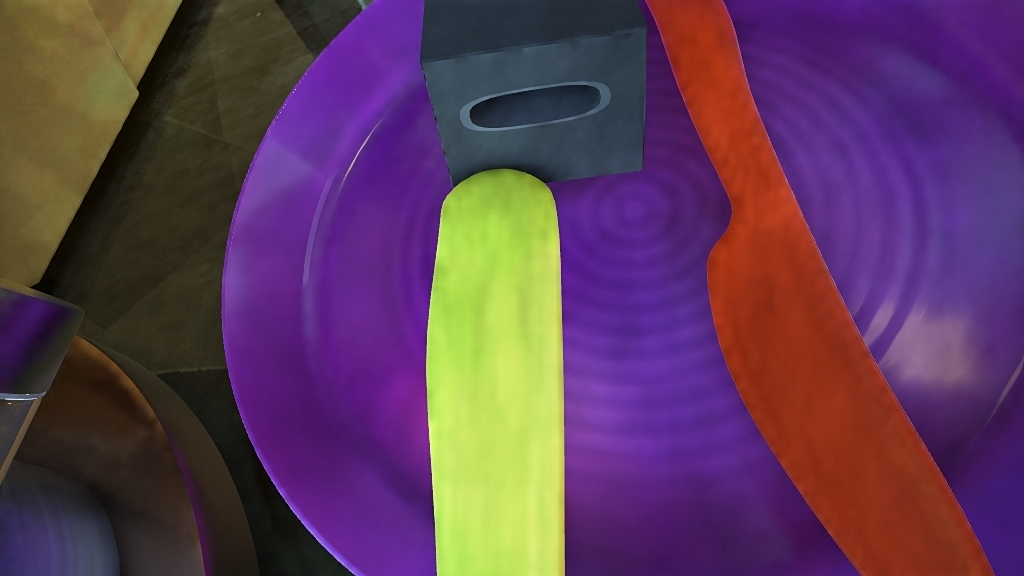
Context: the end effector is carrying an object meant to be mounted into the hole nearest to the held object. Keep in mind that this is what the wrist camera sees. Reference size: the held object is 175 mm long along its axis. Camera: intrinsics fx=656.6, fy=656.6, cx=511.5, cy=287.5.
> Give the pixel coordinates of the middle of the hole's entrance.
(534, 106)

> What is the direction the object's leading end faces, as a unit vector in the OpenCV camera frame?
[-0.03, -0.79, 0.61]

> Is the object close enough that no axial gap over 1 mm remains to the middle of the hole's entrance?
Yes

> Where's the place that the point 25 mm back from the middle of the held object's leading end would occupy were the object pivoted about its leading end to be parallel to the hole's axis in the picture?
(500, 280)

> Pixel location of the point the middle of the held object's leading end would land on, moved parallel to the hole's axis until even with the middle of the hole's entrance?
(494, 169)

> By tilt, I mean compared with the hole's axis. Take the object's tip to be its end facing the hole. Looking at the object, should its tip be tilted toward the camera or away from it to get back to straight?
away

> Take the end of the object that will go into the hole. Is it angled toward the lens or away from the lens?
Toward the lens

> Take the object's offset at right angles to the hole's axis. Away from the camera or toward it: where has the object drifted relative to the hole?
Away from it

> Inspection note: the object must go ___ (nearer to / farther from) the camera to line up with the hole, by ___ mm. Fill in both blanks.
Nearer to, 11.8 mm

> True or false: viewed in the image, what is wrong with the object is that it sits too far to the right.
False

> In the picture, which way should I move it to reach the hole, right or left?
right

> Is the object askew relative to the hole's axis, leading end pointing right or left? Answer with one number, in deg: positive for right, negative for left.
1
